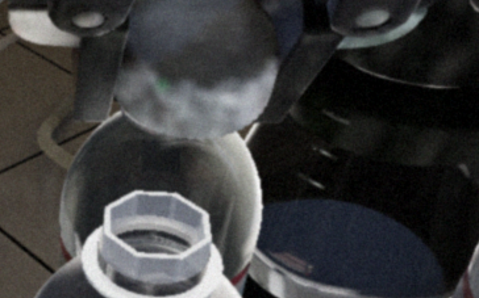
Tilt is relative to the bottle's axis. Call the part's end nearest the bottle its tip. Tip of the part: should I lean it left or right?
Right.
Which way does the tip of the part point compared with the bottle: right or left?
Left
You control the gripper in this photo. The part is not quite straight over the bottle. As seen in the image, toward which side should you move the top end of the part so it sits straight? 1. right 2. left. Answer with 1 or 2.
2
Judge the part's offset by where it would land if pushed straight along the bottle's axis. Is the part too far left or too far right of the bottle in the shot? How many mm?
Right, 1.7 mm
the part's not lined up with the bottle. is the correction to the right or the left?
to the left
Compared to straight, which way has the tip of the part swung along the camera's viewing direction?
Away from the camera
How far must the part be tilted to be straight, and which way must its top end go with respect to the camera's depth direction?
14.1 degrees, top end away from the camera
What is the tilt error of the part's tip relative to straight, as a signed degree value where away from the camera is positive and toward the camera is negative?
+14.1°
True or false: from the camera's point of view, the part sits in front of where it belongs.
True
